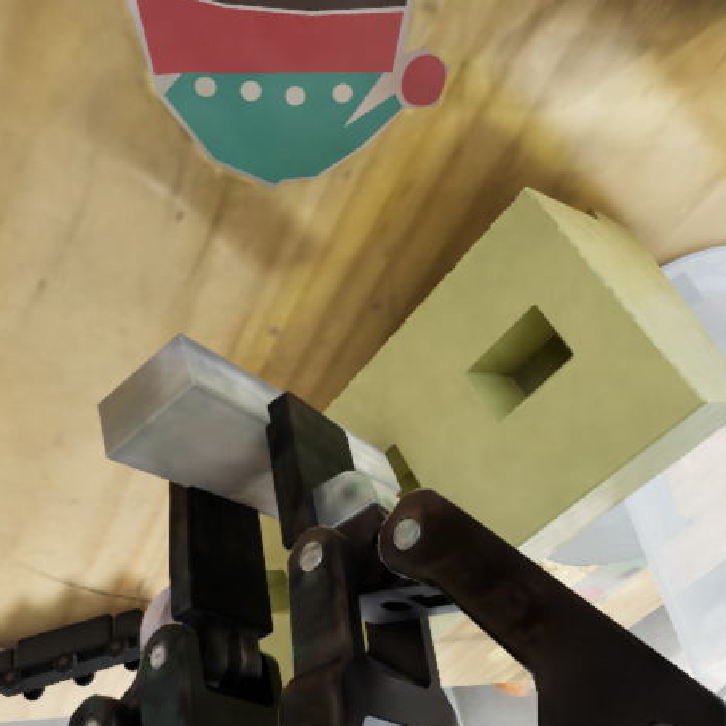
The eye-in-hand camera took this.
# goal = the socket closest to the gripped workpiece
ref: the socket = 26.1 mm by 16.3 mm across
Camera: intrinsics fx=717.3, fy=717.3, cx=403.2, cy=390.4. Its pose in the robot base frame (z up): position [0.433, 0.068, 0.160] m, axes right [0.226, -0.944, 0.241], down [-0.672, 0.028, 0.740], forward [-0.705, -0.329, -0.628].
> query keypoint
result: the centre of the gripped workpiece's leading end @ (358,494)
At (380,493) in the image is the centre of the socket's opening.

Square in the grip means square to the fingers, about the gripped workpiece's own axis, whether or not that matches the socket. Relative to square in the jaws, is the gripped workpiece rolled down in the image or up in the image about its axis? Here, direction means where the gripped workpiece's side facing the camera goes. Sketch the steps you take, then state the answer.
Across its leading end, its midline runs from (325,519) to (392,469)
Square in the fingers, that would run from (324,516) to (393,471)
So it's rolled about 4° up in the image
So: Up

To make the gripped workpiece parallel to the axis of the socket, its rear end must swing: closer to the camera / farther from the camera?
Farther

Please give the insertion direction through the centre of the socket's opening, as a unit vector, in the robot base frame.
[-0.41, -0.85, -0.33]

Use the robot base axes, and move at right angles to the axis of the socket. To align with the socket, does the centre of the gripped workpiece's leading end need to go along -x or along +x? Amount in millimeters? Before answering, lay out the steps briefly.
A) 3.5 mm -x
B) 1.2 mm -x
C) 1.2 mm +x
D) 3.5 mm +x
Move down in the image ≈ 0.6 mm, along [-0.53, -0.08, 0.85]
Move farther from the camera ≈ -2.1 mm, along [-0.74, 0.53, -0.42]
x: 0.6 × -0.53 + -2.1 × -0.74 = 1.2 mm
So: C

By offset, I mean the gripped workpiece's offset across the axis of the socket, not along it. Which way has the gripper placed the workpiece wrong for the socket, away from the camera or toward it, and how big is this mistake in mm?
Away from the camera, 2.1 mm.

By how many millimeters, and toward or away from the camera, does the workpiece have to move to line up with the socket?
2.1 mm toward the camera.

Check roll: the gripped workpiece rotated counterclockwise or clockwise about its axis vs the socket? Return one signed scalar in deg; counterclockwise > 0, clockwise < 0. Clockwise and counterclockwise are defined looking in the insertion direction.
2

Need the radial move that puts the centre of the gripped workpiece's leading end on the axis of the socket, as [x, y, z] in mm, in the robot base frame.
[1.3, -1.2, 1.4]

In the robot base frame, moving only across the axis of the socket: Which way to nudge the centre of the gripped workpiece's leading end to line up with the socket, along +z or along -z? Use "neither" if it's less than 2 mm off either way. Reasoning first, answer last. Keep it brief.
Move down in the image ≈ 0.6 mm, along [-0.53, -0.08, 0.85]
Move farther from the camera ≈ -2.1 mm, along [-0.74, 0.53, -0.42]
z: 0.6 × 0.85 + -2.1 × -0.42 = 1.4 mm
So: neither
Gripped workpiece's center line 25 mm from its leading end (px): (302,468)
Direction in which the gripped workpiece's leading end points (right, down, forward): [0.51, 0.37, 0.77]
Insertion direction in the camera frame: [0.63, 0.01, 0.78]
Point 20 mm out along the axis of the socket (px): (330,501)
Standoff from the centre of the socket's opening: 6.8 mm
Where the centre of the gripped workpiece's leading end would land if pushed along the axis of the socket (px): (374,492)
